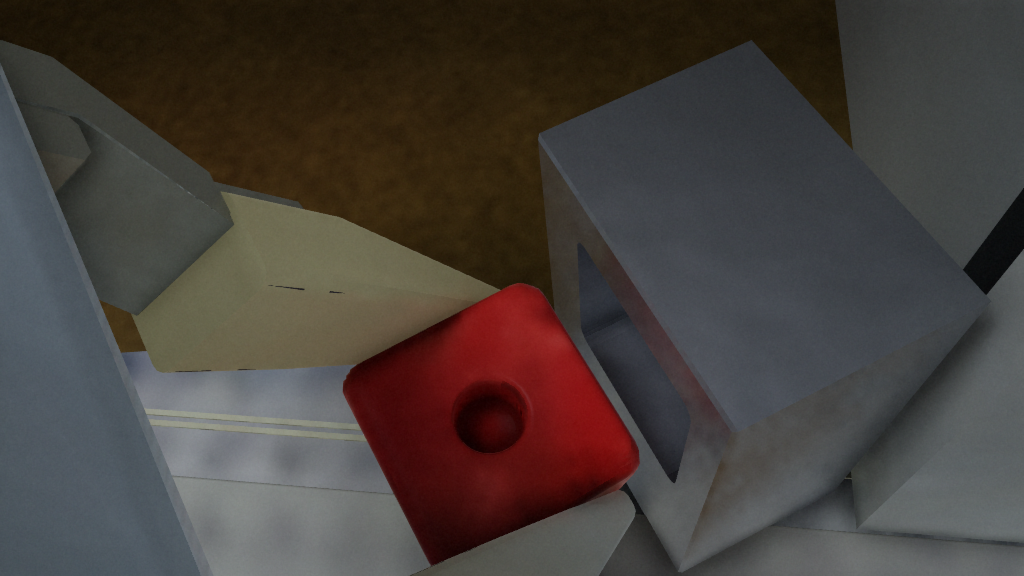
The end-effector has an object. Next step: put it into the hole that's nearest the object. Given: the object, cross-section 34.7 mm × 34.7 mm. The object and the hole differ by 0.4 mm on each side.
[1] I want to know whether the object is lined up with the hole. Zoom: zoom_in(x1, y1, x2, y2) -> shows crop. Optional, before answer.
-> zoom_in(360, 140, 780, 560)
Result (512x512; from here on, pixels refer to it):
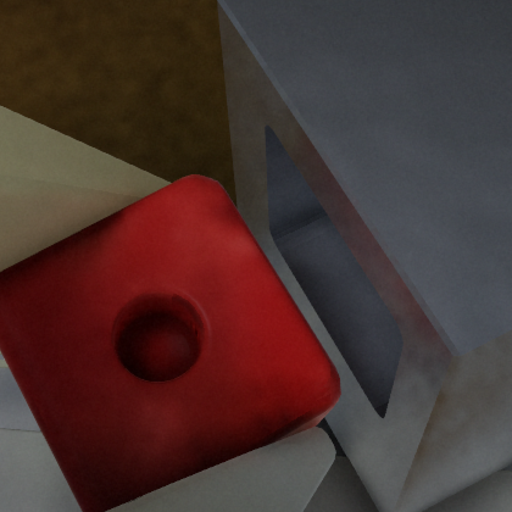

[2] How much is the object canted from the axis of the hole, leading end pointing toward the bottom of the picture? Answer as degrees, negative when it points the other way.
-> -3

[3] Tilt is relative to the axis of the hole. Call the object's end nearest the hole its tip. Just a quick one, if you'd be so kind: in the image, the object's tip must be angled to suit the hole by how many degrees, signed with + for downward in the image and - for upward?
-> +3°

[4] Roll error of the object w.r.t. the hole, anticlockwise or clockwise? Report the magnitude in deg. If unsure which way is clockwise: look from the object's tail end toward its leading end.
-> 10° clockwise

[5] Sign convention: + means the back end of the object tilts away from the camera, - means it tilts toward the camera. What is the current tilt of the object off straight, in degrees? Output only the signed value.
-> -3

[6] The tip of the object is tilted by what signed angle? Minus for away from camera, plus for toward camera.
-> -3°
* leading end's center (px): (266, 305)
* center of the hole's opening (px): (326, 277)
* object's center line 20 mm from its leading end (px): (140, 375)
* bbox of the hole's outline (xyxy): [264, 116, 405, 423]
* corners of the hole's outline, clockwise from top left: (264, 116), (405, 336), (383, 423), (269, 235)
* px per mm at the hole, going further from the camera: 1.6
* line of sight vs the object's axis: 77°
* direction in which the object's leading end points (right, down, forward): [0.87, -0.45, 0.21]
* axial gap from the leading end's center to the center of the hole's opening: 9.6 mm
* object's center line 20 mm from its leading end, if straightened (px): (136, 369)
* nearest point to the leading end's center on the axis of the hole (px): (266, 306)
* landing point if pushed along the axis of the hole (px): (326, 275)
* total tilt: 4°
